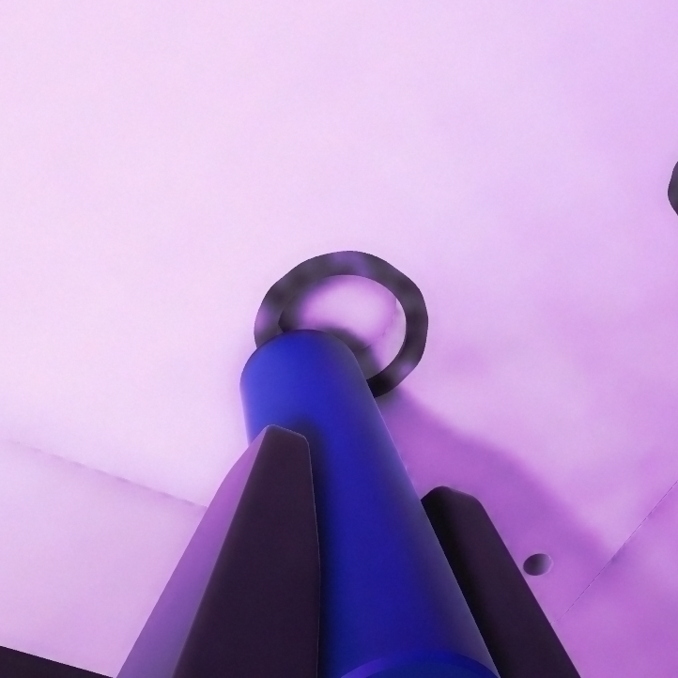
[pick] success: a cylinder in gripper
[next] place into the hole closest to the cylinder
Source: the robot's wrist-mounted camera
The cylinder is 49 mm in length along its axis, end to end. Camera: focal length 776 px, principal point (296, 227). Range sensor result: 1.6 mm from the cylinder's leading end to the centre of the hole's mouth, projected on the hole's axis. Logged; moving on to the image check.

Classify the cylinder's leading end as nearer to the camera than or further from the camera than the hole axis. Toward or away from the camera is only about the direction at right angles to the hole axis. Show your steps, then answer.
Leading end at (300, 382), hole at (342, 333)
Gap along the axis ≈ 1.6 mm
Pushed straight in, it lands at (299, 375)
Its miss has a component of 34.3 px further from the camera
Scale that way ≈ 6.63 px/mm
Offset = 34.3 / 6.63 = 5.2 mm
Answer: Further

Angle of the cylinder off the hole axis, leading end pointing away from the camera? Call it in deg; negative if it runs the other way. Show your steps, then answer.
If it were straight, the cylinder would be seen about 34° from end-on
It's seen about 31° from end-on
Its tail end leans 34 - 31 = 3° nearer to the camera, so its leading end points further from the camera
Answer: 3
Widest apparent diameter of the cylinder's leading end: 122 px
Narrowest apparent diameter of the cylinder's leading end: 105 px
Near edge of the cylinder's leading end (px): (290, 328)
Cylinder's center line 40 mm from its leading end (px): (375, 637)
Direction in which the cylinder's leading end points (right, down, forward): [-0.15, -0.32, 0.94]
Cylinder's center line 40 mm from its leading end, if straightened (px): (331, 666)
